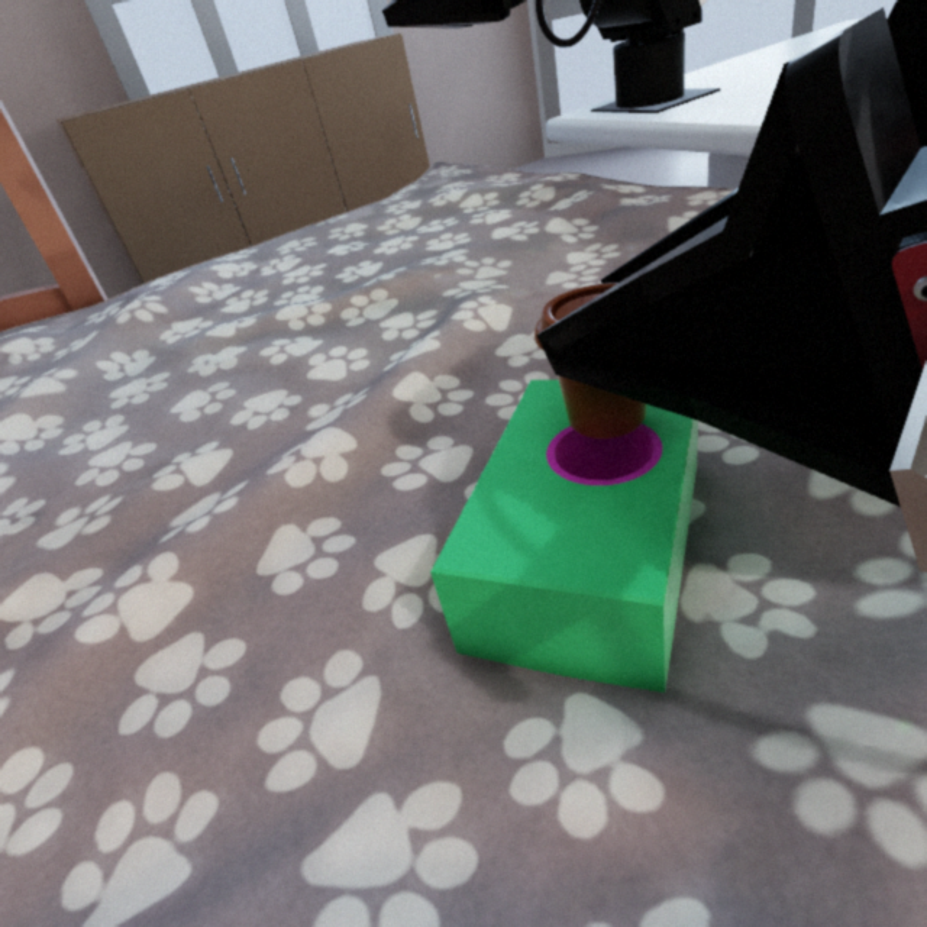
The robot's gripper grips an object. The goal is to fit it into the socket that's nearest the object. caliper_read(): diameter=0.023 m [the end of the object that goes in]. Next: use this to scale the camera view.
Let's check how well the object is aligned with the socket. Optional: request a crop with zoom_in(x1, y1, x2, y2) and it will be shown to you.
zoom_in(510, 350, 710, 550)
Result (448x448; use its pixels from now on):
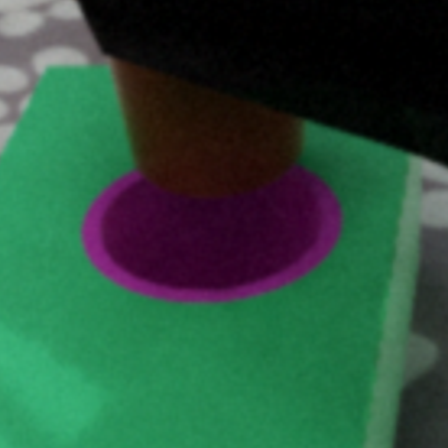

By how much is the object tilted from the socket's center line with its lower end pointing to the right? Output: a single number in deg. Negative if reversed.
1

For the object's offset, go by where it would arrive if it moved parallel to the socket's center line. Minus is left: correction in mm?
-2 mm

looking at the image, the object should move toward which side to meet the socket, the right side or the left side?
the left side

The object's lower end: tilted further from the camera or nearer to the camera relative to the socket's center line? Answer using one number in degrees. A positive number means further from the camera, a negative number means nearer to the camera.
-2

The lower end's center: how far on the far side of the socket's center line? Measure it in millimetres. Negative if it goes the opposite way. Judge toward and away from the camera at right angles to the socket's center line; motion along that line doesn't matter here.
10

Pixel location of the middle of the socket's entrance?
(209, 221)

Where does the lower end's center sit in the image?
(218, 156)

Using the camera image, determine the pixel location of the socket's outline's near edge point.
(213, 289)

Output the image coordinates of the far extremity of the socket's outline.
(204, 160)

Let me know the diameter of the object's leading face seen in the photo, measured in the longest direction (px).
174 px

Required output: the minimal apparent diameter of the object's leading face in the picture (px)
91 px

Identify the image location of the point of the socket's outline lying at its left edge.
(100, 230)

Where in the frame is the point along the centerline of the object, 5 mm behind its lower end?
(214, 119)

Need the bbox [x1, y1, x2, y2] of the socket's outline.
[100, 160, 321, 290]

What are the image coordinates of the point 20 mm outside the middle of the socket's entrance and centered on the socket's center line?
(196, 68)

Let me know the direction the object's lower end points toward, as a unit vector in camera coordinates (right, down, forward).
[0.21, 0.80, 0.56]

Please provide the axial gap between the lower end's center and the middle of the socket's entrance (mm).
2 mm

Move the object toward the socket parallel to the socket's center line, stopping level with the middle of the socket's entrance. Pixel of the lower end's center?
(219, 170)

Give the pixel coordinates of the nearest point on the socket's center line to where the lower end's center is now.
(207, 206)

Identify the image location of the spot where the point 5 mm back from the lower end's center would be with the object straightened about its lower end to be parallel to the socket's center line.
(215, 120)
